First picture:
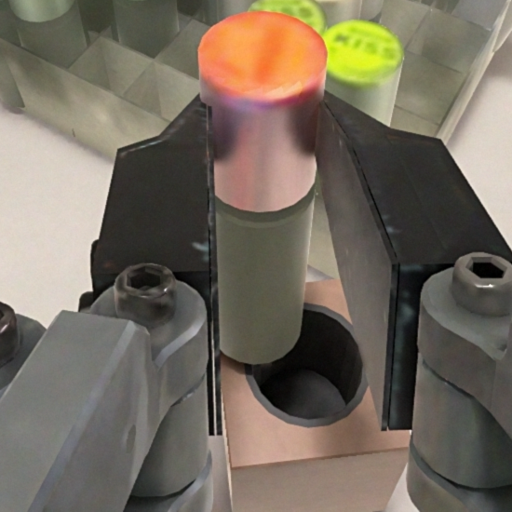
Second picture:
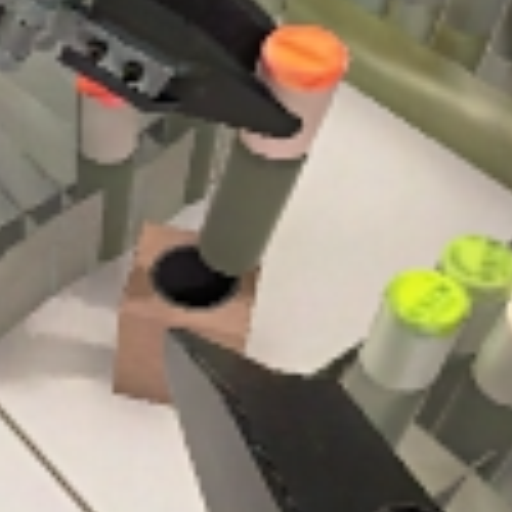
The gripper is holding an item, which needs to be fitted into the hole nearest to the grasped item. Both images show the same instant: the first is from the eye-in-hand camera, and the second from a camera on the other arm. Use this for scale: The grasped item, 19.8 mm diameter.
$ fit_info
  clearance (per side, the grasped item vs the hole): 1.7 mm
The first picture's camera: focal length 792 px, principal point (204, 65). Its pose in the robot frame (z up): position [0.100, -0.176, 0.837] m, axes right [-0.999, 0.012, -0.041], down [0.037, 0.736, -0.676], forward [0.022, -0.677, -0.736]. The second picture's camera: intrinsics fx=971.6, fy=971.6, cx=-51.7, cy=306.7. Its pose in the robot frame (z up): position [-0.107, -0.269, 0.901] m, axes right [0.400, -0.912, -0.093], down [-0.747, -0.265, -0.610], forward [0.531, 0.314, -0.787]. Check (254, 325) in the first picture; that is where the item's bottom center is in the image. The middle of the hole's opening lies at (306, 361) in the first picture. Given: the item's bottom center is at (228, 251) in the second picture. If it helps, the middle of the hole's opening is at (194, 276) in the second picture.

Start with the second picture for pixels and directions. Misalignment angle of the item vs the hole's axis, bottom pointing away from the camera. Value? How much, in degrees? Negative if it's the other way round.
2

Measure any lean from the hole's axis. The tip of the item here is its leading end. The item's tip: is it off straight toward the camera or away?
Away, by 2°.

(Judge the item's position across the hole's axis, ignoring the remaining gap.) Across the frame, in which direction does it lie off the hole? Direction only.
right

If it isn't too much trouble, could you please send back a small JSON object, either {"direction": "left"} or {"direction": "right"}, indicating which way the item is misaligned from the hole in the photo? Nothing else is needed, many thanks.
{"direction": "right"}

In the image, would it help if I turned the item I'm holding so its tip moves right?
Yes

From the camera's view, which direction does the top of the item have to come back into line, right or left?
Left

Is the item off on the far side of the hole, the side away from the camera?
Yes

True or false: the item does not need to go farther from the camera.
True
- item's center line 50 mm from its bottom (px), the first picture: (259, 170)
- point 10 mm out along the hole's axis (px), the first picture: (309, 342)
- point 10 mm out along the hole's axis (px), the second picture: (198, 254)
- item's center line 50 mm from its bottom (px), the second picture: (274, 133)
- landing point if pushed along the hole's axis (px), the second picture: (227, 256)
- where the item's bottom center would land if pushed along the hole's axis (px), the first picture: (254, 330)

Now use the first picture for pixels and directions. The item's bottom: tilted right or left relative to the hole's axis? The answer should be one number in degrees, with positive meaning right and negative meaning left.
0

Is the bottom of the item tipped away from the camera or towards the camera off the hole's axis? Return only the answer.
towards

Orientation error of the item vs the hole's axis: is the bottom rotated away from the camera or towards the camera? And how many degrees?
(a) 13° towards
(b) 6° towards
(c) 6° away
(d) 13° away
b
